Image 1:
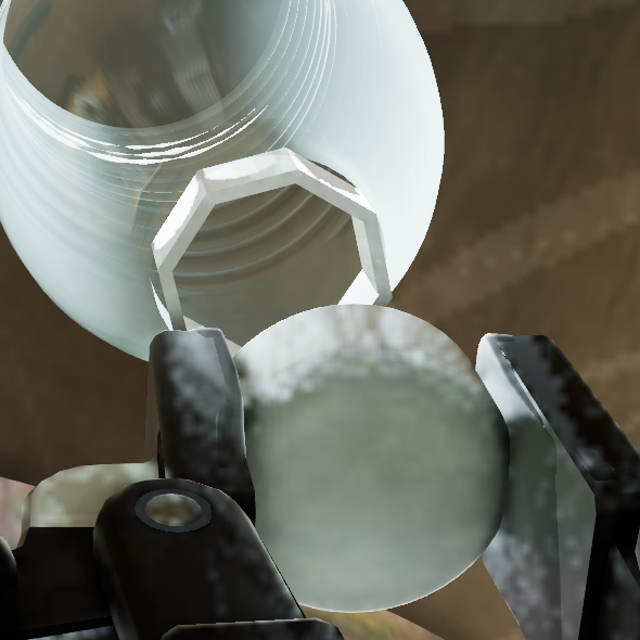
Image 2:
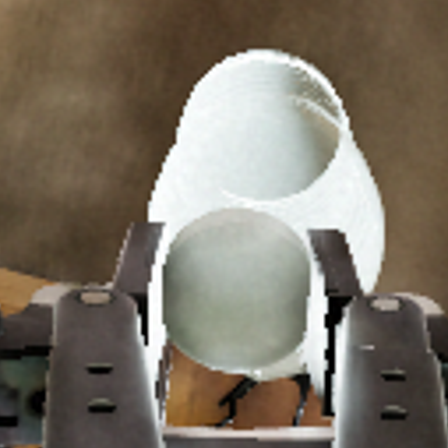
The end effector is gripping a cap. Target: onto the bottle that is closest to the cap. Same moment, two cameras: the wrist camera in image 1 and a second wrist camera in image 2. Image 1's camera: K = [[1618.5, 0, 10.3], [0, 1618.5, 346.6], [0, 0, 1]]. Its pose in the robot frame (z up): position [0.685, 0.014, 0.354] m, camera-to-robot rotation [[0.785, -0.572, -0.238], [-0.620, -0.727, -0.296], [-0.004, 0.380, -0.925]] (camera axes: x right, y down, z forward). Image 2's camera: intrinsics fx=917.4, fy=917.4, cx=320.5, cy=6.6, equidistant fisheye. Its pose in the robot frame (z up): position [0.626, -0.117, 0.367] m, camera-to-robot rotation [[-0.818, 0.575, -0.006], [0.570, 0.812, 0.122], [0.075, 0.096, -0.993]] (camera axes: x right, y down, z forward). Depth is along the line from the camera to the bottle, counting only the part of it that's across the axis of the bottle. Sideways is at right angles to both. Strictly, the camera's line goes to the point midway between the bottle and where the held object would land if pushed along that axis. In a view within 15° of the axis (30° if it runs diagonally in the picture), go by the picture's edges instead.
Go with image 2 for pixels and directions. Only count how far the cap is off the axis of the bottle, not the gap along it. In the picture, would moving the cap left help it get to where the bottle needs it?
No

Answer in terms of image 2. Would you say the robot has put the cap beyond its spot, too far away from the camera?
No
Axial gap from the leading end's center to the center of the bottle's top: 7.1 mm

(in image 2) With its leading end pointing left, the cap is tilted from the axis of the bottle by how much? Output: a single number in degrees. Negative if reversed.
1
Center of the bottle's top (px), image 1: (275, 283)
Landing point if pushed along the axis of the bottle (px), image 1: (330, 406)
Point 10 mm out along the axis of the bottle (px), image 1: (290, 318)
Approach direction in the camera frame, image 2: [-0.08, -0.10, 0.99]

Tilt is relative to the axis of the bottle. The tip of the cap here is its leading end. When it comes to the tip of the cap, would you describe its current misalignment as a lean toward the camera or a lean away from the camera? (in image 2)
Away
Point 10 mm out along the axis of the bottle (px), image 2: (270, 352)
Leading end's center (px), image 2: (237, 279)
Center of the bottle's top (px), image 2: (269, 330)
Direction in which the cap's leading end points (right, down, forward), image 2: [-0.09, -0.07, 0.99]
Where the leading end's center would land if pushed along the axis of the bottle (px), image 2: (238, 266)
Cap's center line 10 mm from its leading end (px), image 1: (360, 481)
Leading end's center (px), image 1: (342, 434)
